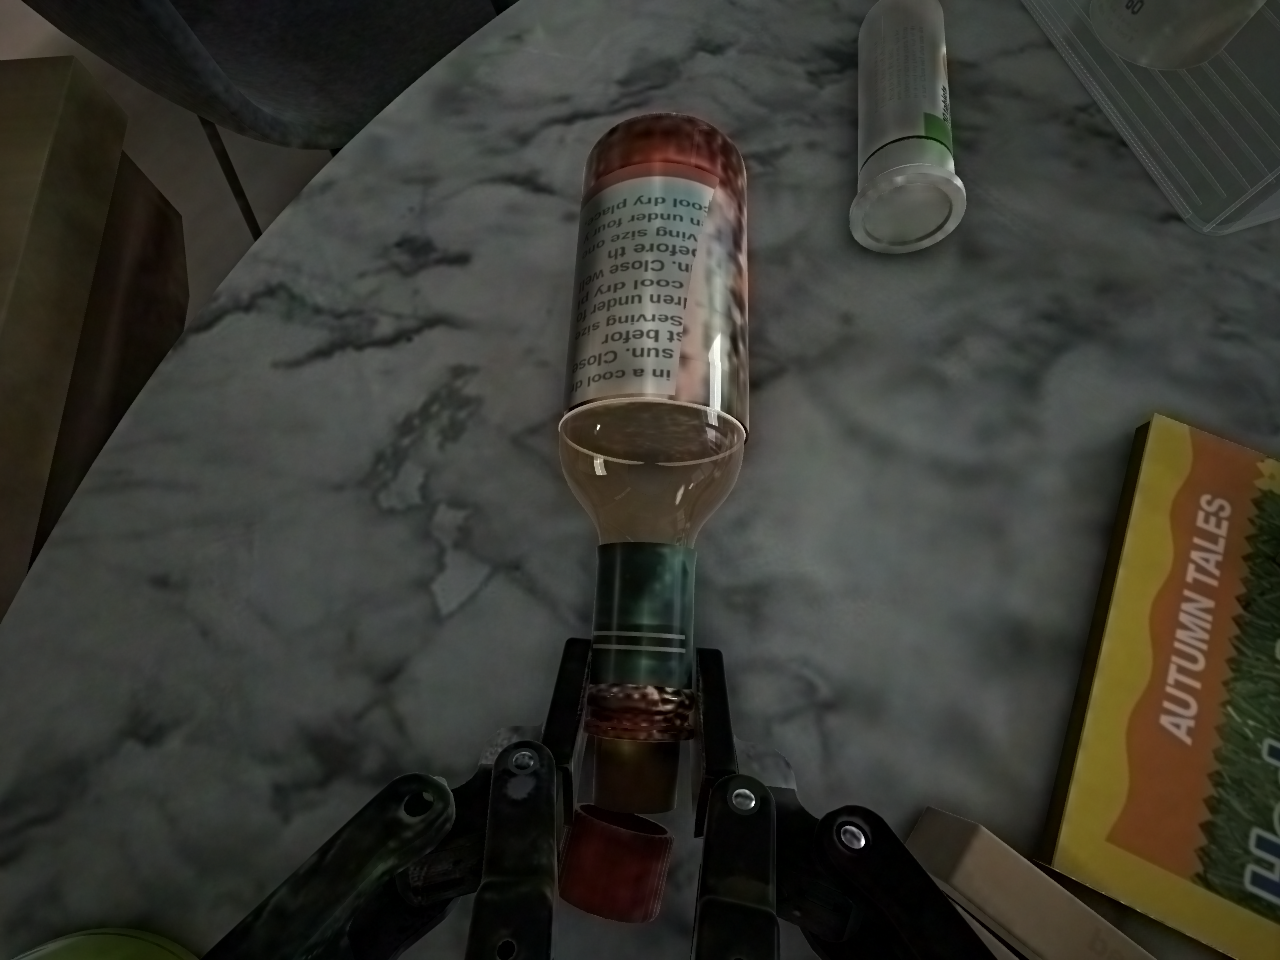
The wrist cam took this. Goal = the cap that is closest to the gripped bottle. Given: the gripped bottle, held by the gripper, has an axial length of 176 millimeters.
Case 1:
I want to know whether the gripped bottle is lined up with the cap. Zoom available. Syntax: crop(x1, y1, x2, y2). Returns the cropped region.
crop(510, 570, 850, 910)
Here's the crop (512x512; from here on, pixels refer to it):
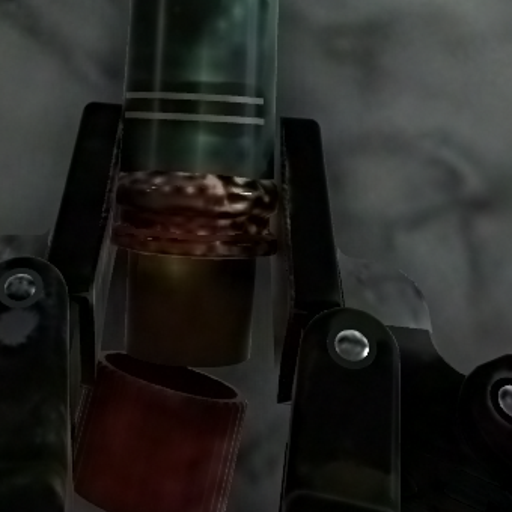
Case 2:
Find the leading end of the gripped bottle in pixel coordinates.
[187, 353]
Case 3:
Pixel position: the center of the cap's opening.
[170, 375]
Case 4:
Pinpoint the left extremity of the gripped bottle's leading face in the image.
[124, 349]
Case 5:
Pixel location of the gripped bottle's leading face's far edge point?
[189, 340]
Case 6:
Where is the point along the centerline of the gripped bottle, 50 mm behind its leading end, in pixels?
[203, 22]
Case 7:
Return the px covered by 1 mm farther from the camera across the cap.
1.3
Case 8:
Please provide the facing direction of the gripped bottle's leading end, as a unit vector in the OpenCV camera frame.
[-0.05, 0.96, -0.28]
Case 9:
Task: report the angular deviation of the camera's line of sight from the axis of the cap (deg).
80 degrees
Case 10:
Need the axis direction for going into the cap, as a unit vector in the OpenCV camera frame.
[-0.25, 0.92, -0.31]
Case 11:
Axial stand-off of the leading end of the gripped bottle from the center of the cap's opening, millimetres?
2.7 mm
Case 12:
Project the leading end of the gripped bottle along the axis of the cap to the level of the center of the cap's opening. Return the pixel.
[182, 373]
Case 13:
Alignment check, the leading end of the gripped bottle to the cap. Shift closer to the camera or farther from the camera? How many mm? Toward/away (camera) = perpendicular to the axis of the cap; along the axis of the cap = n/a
closer, 4.8 mm
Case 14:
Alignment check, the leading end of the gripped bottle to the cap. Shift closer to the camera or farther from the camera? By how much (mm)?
closer, 4.8 mm
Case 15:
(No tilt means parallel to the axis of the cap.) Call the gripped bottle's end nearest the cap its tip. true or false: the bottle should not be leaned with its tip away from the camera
true
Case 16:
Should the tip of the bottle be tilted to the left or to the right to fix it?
The tip should be tilted to the left.
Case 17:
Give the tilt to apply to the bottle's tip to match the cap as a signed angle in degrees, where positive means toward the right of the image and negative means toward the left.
-12°
